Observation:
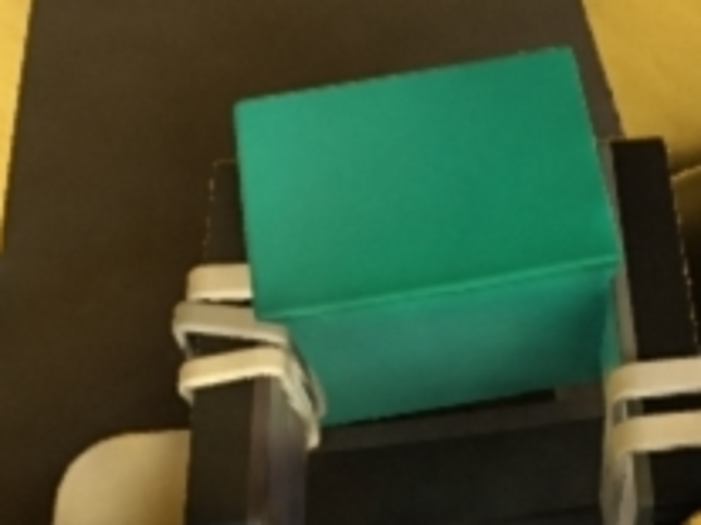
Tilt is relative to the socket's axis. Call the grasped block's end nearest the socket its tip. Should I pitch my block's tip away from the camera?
No.
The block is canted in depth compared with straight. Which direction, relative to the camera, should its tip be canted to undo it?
Toward the camera
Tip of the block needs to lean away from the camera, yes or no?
No
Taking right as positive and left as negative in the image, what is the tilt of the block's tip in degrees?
3°
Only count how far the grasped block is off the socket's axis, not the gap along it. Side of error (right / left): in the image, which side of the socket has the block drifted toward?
Right
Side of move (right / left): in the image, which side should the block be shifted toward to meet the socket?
Left
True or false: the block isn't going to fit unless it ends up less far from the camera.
False
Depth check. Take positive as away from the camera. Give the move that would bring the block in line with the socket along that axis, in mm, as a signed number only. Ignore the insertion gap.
+2.0
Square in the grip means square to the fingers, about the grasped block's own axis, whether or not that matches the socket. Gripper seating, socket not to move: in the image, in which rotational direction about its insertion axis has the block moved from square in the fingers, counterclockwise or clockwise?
Counterclockwise
